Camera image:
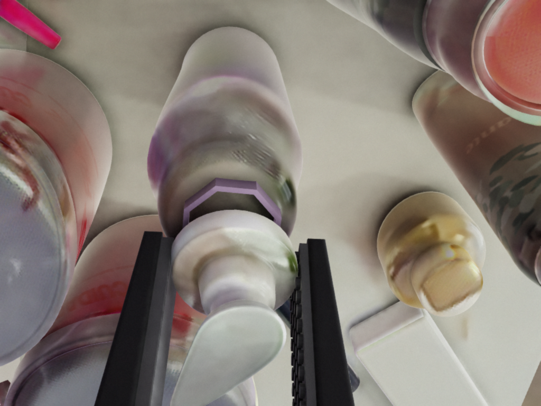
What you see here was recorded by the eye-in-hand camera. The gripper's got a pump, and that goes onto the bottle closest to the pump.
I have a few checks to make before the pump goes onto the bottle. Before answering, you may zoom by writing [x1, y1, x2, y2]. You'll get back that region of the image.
[70, 100, 360, 390]
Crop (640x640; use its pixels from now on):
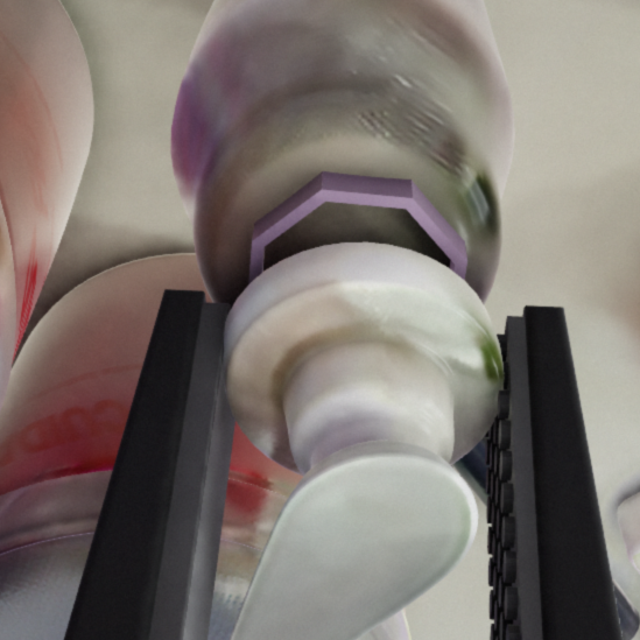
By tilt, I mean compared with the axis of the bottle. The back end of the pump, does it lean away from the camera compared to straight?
Yes
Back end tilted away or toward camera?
away
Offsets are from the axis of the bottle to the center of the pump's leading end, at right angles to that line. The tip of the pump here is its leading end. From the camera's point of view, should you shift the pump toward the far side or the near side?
The near side
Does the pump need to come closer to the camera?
Yes.
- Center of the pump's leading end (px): (359, 346)
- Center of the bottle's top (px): (355, 290)
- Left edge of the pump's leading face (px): (221, 349)
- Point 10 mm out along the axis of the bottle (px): (356, 334)
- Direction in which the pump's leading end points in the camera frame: [-0.06, -0.60, 0.80]
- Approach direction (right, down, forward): [-0.06, -0.43, 0.90]
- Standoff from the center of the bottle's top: 0.0034 m
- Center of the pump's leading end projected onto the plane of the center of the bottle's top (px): (358, 331)
